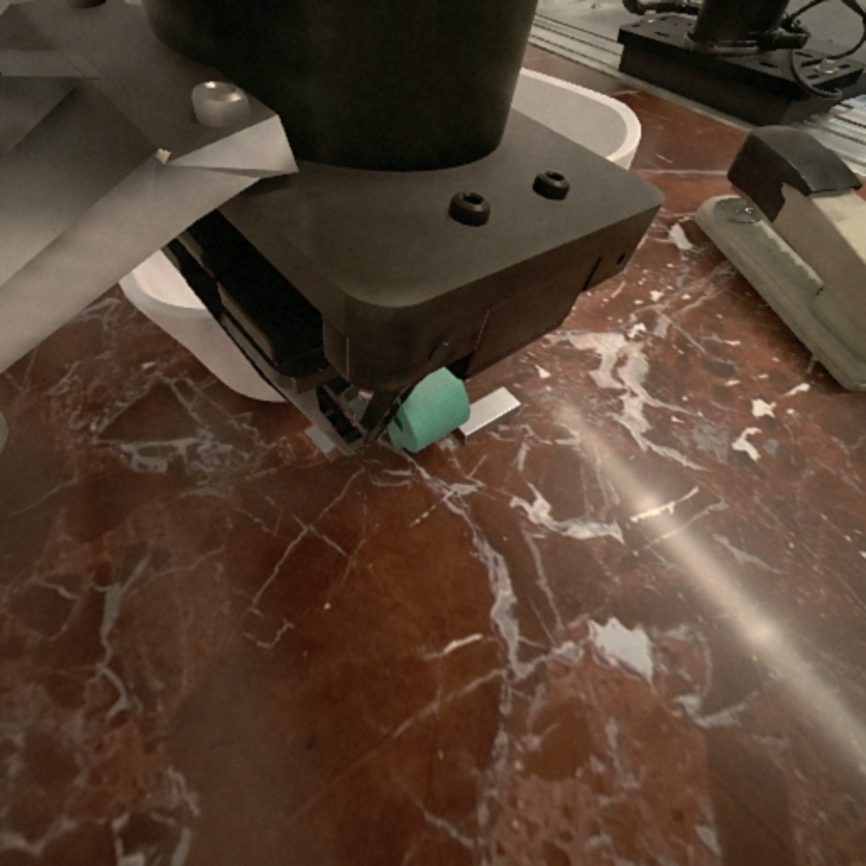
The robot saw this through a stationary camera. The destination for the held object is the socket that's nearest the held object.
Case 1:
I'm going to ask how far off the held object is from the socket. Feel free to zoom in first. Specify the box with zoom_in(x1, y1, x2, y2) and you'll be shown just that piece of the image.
zoom_in(260, 320, 430, 490)
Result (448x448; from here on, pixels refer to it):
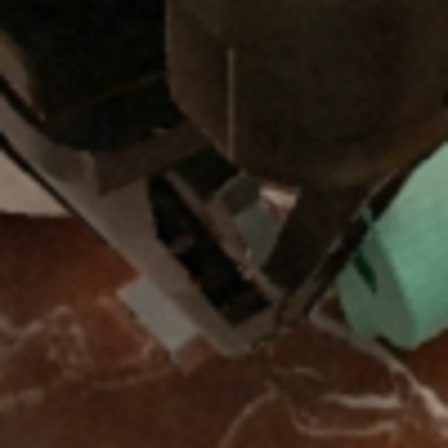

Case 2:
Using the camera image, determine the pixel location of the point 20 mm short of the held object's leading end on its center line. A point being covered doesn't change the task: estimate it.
(170, 321)

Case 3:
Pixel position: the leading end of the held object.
(286, 236)

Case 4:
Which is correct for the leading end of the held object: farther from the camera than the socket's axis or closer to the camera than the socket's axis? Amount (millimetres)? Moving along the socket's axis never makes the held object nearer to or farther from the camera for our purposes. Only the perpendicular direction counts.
Can't tell exactly from this view: probably between 1 mm closer and 11 mm farther. A closer look or another angle would help.

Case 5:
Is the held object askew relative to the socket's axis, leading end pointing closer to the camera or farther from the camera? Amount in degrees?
Farther, 4 deg

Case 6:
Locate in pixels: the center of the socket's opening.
(346, 244)

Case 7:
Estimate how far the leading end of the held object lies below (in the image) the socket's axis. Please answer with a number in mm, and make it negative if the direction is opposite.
-5

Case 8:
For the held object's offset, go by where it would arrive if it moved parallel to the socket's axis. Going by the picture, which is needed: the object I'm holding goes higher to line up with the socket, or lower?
lower

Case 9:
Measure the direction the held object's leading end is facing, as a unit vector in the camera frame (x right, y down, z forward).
[0.73, -0.60, 0.33]

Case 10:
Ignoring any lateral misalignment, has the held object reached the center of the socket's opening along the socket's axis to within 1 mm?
No

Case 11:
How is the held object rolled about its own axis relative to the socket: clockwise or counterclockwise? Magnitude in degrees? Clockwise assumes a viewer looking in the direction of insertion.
Counterclockwise, 13 deg

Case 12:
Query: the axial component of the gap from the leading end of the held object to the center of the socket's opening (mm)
6 mm

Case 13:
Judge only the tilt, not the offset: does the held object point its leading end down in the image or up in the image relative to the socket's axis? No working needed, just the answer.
Up

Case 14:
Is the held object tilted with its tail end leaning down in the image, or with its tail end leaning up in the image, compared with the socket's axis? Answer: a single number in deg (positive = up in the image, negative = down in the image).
-8

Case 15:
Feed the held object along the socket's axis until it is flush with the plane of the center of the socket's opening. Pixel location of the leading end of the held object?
(324, 215)
